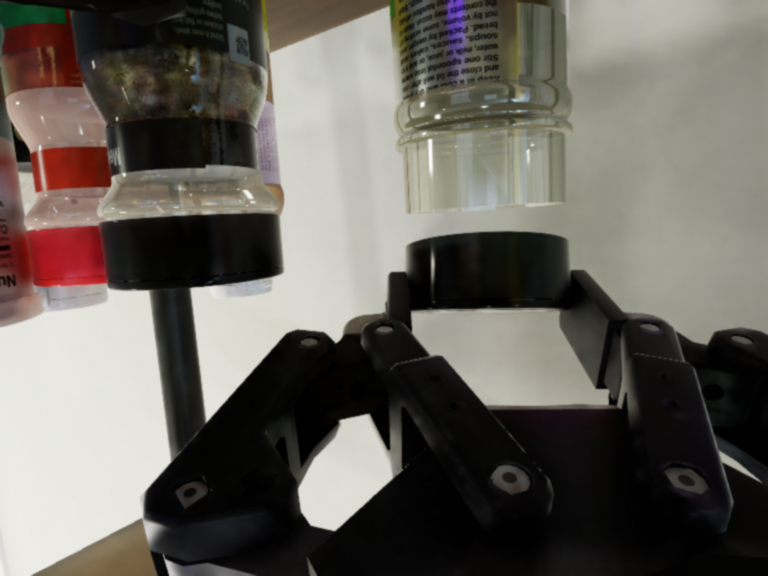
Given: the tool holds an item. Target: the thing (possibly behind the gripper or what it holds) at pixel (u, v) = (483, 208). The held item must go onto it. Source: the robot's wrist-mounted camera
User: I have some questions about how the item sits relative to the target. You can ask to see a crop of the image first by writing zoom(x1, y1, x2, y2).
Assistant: zoom(360, 140, 640, 420)
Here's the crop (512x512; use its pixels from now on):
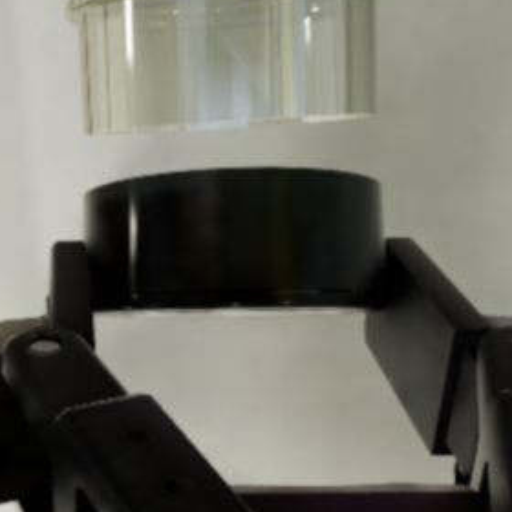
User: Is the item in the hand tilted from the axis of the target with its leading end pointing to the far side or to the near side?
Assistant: far side
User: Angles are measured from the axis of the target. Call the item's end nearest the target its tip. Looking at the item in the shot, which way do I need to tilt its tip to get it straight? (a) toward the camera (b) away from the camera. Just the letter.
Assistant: a
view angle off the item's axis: 81°
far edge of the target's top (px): (226,128)
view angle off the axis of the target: 89°
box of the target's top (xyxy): [92, 115, 369, 134]
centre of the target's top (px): (226,125)
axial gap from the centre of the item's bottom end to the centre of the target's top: 12.6 mm
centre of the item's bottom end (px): (227,195)
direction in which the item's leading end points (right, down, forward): [-0.01, -1.00, 0.08]
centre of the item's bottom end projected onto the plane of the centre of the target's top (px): (224,126)
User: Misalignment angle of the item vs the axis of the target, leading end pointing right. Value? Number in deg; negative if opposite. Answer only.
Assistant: 1
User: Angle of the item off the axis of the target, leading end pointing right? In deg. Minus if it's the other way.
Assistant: 1
